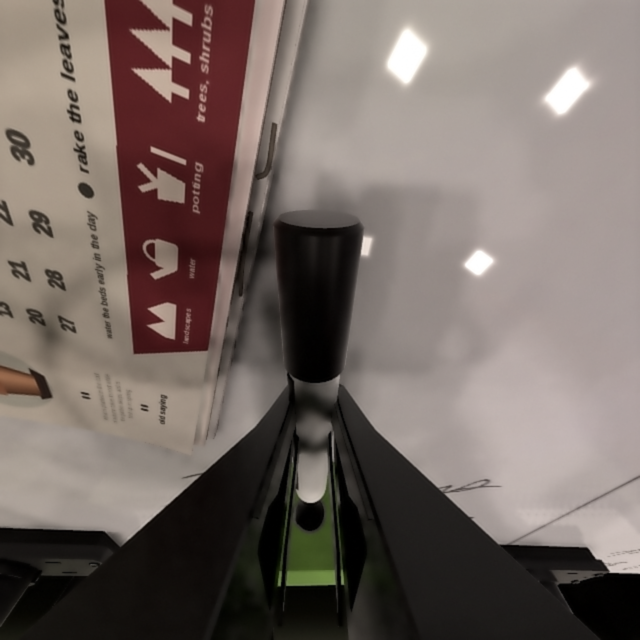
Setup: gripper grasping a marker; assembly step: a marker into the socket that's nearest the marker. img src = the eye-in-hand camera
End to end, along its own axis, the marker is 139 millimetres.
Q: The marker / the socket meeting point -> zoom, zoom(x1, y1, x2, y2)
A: zoom(240, 440, 380, 580)
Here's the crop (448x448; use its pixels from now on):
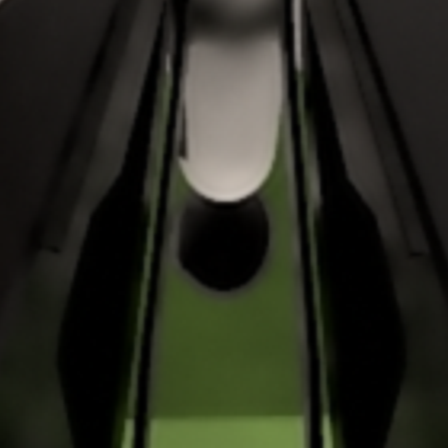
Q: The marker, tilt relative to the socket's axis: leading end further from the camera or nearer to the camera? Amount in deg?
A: further, 2 degrees
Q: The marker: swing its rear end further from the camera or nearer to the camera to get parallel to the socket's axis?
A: further
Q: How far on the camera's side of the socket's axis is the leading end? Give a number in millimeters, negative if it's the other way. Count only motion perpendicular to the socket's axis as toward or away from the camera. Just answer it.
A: -2.4
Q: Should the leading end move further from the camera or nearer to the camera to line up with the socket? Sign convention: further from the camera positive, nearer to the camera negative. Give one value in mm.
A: -2.4
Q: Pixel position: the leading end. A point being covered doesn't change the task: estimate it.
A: (226, 145)
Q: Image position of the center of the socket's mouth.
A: (222, 233)
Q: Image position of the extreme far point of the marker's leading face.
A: (228, 92)
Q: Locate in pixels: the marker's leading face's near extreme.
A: (223, 205)
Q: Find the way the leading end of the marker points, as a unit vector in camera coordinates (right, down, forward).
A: [-0.04, 0.82, 0.58]
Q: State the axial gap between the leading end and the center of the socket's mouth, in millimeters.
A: 31.7 mm
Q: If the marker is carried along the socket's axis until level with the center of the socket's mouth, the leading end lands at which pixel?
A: (223, 217)
